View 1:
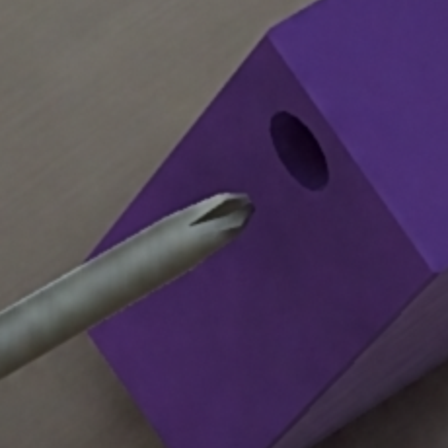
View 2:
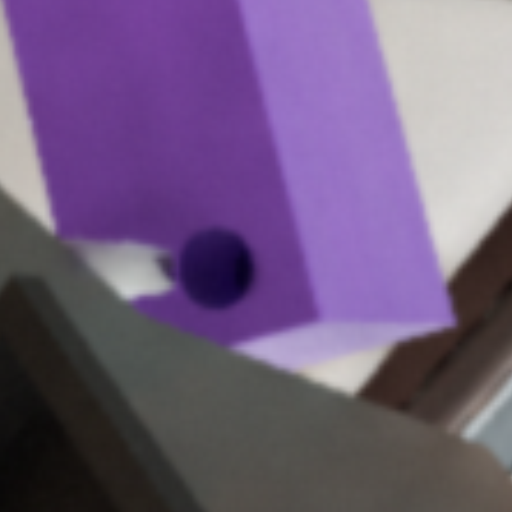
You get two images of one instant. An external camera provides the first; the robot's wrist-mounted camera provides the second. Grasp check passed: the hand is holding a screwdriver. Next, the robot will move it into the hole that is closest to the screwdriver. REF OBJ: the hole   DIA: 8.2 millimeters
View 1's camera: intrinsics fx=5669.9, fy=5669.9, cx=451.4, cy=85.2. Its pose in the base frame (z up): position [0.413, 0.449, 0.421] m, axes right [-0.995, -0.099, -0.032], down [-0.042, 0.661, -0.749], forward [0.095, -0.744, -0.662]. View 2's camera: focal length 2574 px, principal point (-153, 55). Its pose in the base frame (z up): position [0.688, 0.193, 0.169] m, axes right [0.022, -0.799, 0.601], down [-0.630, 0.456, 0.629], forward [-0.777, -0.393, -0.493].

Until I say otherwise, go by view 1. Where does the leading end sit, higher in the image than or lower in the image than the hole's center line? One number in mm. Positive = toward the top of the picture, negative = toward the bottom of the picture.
-1.6

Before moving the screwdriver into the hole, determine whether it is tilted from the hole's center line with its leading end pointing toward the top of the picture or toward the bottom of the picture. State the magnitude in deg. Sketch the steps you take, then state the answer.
Leading end at (250, 202)
20 mm back along its center line: (74, 303)
If it were straight, that would be at (75, 307)
The difference has a component of 4.3 px toward the top of the picture
At about 11.33 px/mm, that's 4.3 / 11.33 = 0.4 mm
Its rear end leans asin(0.4 / 20) = 1° that way, so its leading end points toward the bottom of the picture
So: 1 degree down
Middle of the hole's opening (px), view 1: (299, 151)
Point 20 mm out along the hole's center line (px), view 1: (127, 254)
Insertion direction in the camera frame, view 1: [0.75, -0.45, 0.48]
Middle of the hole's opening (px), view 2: (215, 268)
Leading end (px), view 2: (168, 271)
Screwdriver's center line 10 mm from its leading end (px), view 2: (120, 269)
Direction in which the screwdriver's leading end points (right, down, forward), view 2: [0.55, 0.10, 0.83]
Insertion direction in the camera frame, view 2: [0.57, 0.10, 0.82]
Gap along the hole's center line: 7.1 mm
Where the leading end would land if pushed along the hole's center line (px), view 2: (201, 273)
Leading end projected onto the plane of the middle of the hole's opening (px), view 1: (310, 165)

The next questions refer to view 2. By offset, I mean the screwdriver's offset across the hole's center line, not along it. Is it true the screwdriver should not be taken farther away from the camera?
Yes
